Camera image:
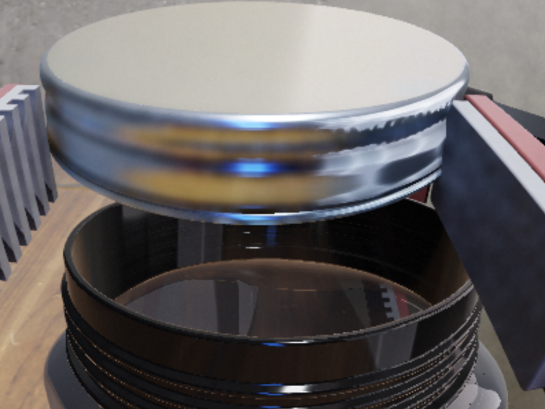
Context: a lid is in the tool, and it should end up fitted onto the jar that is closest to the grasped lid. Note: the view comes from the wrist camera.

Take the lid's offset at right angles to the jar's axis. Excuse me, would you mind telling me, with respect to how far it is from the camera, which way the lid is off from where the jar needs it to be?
Too far from the camera
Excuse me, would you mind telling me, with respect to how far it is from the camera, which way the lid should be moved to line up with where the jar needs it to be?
Nearer the camera
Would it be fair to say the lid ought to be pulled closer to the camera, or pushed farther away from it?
pulled
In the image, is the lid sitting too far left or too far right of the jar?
Left
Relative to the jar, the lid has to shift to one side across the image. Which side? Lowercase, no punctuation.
right
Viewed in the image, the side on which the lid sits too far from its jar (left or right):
Left
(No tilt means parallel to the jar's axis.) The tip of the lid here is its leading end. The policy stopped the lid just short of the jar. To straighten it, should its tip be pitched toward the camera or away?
Its tip should be pitched toward the camera.
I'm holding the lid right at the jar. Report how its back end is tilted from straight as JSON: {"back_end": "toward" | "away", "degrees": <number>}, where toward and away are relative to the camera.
{"back_end": "toward", "degrees": 16}
